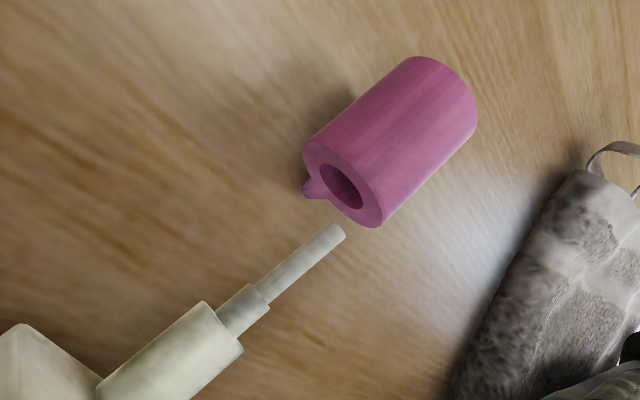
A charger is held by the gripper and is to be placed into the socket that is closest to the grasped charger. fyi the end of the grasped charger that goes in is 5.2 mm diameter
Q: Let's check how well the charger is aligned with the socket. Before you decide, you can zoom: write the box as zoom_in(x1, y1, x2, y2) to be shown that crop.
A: zoom_in(200, 60, 490, 350)
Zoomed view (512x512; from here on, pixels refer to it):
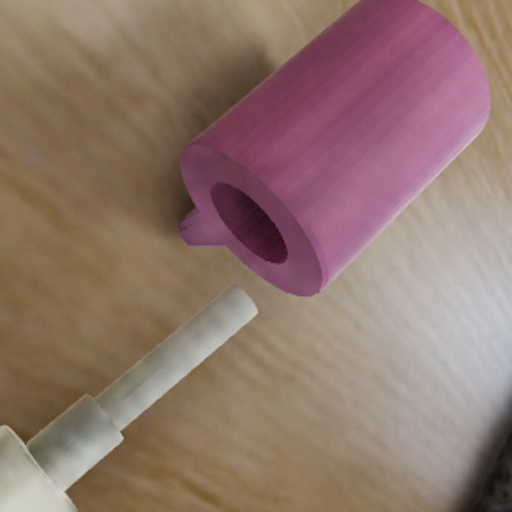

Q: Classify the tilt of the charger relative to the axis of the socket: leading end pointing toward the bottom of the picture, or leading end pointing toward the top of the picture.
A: Down

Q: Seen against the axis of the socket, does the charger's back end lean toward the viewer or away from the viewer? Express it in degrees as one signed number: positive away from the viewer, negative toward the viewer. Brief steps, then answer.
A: If it were straight, the charger would be seen about 73° from end-on
It's seen about 74° from end-on
Its back end leans 74 - 73 = 1° away from the viewer, so its leading end points toward the viewer
Final answer: 1

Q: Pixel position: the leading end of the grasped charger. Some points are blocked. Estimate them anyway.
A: x=244, y=299

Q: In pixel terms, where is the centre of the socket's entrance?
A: x=248, y=223

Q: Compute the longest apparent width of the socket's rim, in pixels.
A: 105

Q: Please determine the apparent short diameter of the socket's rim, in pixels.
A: 38

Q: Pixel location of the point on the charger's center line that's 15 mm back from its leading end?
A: x=119, y=403

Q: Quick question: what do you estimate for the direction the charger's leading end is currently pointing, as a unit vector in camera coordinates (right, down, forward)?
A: [0.75, -0.60, 0.29]

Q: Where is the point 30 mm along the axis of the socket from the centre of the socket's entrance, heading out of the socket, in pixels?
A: x=7, y=444

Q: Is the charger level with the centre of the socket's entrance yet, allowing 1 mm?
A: No

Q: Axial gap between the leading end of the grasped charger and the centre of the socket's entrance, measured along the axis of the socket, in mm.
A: 5.8 mm

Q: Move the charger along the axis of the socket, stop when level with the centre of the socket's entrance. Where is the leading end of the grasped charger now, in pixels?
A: x=285, y=259

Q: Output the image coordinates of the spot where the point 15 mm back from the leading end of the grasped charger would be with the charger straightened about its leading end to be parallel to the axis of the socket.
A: x=127, y=411
